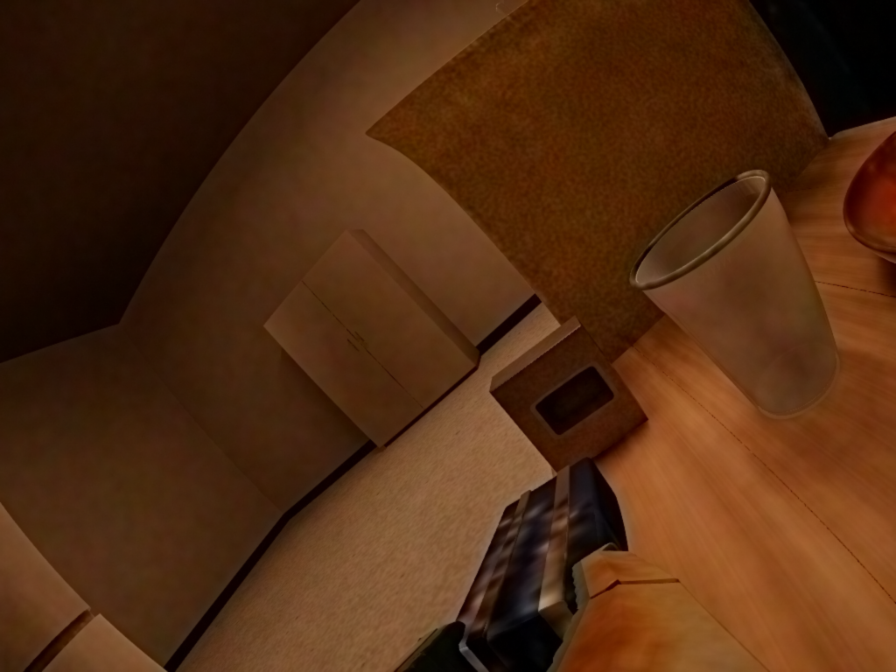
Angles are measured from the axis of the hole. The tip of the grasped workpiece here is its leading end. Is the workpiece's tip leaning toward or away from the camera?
It's leaning away from the camera.
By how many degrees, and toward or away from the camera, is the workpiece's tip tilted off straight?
16 degrees, away from the camera.
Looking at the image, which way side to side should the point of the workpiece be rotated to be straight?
Left
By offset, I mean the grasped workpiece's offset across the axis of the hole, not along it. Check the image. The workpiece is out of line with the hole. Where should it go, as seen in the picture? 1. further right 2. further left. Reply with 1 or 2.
1
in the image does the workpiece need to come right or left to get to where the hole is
right
